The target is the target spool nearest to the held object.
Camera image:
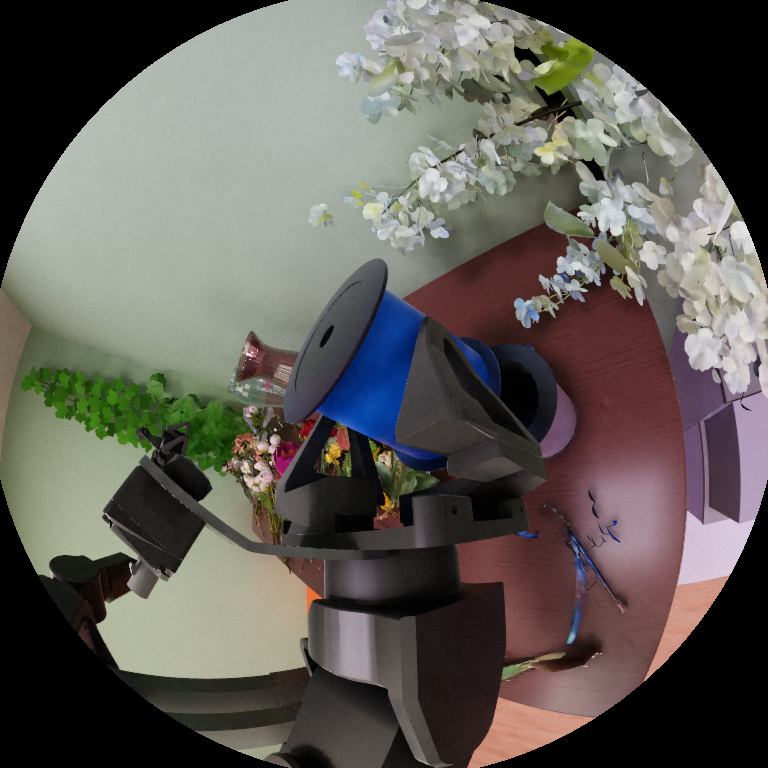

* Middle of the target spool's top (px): (498, 401)
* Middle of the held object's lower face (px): (438, 400)
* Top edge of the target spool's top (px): (517, 343)
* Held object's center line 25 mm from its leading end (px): (411, 385)
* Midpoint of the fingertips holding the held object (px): (383, 362)
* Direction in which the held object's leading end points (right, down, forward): [0.77, 0.42, 0.48]
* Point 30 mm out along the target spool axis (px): (477, 391)
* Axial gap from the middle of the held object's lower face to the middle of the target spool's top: 34.7 mm
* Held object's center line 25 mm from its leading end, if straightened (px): (412, 392)
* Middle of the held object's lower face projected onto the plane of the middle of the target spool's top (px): (466, 410)
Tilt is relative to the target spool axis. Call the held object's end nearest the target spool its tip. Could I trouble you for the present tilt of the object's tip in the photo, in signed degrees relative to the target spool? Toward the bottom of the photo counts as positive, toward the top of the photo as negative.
+9°
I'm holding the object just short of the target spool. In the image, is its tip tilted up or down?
Down
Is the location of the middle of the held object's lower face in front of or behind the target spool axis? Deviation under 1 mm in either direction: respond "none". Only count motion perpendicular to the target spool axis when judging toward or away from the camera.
Behind
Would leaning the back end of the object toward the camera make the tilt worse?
No
